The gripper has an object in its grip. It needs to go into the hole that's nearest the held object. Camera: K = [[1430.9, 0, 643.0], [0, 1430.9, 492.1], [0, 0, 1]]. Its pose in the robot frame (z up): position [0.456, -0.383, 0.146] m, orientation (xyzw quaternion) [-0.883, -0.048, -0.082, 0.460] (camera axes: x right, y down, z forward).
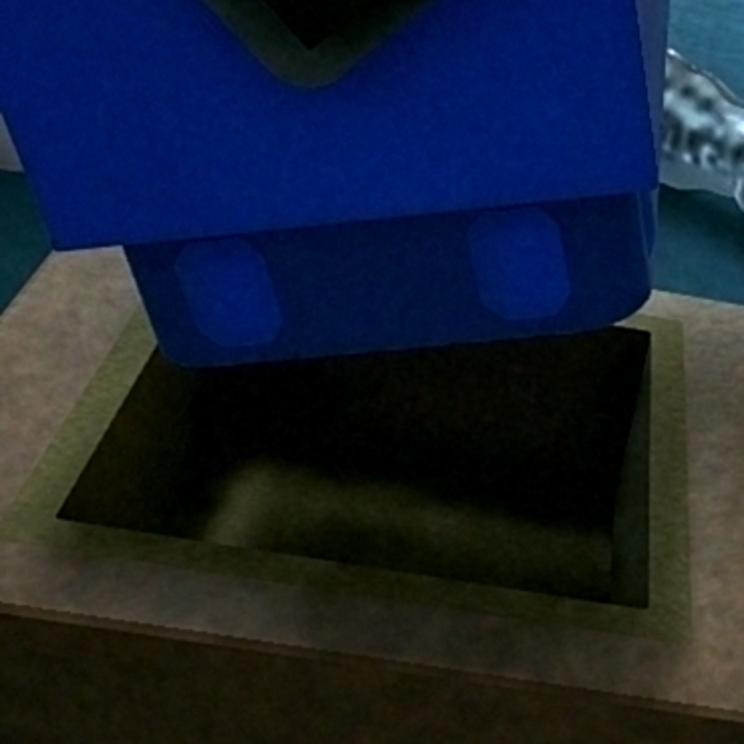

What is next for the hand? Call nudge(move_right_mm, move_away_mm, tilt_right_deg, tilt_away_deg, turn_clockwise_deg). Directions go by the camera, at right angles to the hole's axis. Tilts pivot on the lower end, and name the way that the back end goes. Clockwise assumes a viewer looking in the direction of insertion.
nudge(-1.4, -5.4, 18, -1, -1)
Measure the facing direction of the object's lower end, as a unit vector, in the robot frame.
[0.31, 0.02, -0.95]
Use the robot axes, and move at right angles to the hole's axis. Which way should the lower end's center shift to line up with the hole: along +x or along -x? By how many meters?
-x, 0.0010 m
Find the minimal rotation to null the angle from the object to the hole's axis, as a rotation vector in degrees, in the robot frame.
[-1, 18, 0]
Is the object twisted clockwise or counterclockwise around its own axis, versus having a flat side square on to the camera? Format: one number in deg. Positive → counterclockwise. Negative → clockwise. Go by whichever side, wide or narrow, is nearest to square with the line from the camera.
-14
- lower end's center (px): (432, 236)
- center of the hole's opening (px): (401, 409)
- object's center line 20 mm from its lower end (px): (396, 84)
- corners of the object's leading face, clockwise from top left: (269, 168), (663, 125), (650, 327), (143, 375)
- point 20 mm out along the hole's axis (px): (416, 276)
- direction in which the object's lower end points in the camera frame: [0.13, 0.80, 0.58]
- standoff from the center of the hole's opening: 0.0232 m
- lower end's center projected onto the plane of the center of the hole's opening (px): (414, 389)
